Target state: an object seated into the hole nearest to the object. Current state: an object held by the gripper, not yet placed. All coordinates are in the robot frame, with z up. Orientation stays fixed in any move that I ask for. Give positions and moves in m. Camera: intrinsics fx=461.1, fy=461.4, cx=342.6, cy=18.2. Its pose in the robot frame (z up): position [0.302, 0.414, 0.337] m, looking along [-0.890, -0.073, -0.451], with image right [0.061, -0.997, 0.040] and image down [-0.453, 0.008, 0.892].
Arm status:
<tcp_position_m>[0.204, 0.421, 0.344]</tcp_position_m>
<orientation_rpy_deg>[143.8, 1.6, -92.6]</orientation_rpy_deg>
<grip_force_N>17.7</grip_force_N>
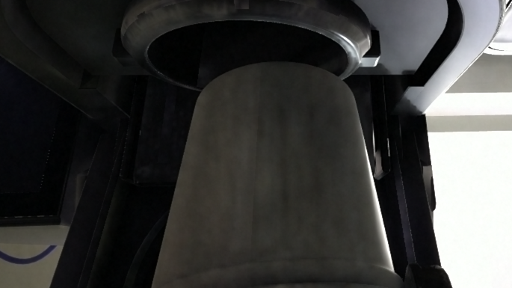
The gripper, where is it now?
[0.204, 0.421, 0.344]

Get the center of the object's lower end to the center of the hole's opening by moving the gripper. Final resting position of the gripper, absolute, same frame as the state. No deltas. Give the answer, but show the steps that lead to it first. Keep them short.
Now at [0.204, 0.421, 0.344]
Move by [0.004, 0.006, -0.010]
x: 0.204 + 0.004 = 0.208
y: 0.421 + 0.006 = 0.427
z: 0.344 - 0.010 = 0.334
Answer: [0.208, 0.427, 0.334]

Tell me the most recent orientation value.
[143.8, 1.6, -92.6]
